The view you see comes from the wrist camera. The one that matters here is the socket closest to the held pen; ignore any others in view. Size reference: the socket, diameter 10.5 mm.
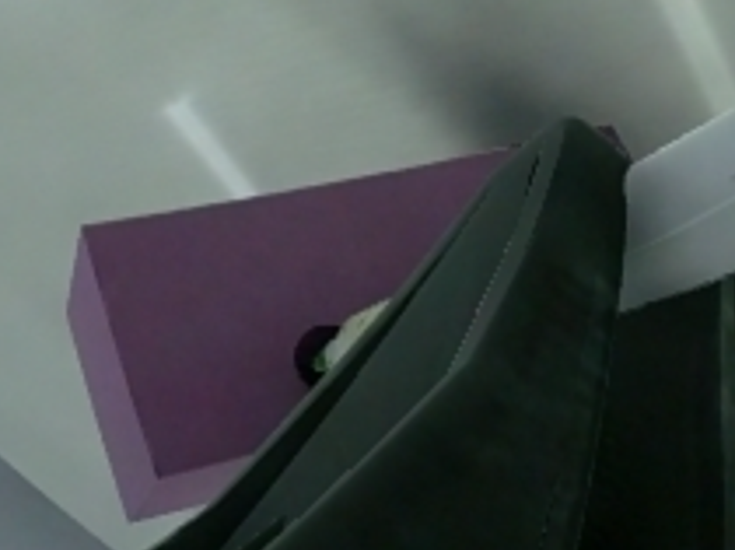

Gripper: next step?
Swing the held pen's back end 6° left and 12° up in the image, pivoting on its leading end. Move the held pen 2.2 mm right and 1.1 mm up in the image. Then push it straight in.

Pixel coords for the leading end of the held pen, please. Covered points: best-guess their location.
[317, 364]

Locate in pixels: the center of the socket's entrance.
[332, 360]

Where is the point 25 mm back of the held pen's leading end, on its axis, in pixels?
[408, 332]

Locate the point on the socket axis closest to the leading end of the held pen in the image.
[333, 358]

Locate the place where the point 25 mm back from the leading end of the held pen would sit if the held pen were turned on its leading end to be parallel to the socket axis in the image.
[384, 285]

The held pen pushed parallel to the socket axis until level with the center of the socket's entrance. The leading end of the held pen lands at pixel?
[316, 365]
